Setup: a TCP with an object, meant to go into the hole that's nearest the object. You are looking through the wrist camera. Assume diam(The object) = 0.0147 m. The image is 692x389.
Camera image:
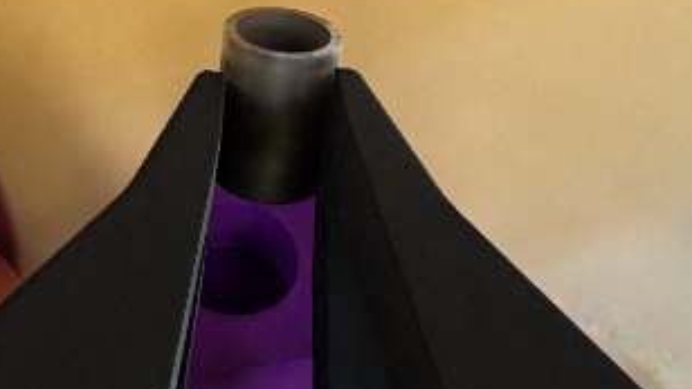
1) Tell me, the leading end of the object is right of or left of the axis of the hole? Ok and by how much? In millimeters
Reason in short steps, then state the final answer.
Leading end at x=266, y=172, hole at x=234, y=256
Gap along the axis ≈ 16.0 mm
Pushed straight in, it lands at x=256, y=244
Its miss has a component of 19.5 px right
Scale that way ≈ 7.28 px/mm
Offset = 19.5 / 7.28 = 2.7 mm
Answer: right, 2.7 mm
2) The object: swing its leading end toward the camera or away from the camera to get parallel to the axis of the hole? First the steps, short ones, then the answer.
If it were straight, the object would be seen about 38° from end-on
It's seen about 58° from end-on
Its rear end leans 58 - 38 = 20° away from the camera, so its leading end points toward the camera
Answer: away
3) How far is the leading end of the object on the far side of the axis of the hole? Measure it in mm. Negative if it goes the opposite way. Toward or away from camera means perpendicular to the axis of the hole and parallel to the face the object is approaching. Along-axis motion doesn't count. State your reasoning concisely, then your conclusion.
Leading end at x=266, y=172, hole at x=234, y=256
Gap along the axis ≈ 16.0 mm
Pushed straight in, it lands at x=256, y=244
Its miss has a component of 15.2 px away from the camera
Scale that way ≈ 6.26 px/mm
Offset = 15.2 / 6.26 = 2.4 mm
Answer: +2.4
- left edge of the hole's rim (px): x=171, y=246
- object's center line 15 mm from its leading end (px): x=278, y=67
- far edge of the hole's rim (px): x=242, y=203
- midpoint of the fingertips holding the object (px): x=273, y=106
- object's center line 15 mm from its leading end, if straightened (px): x=278, y=94
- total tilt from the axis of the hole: 20°
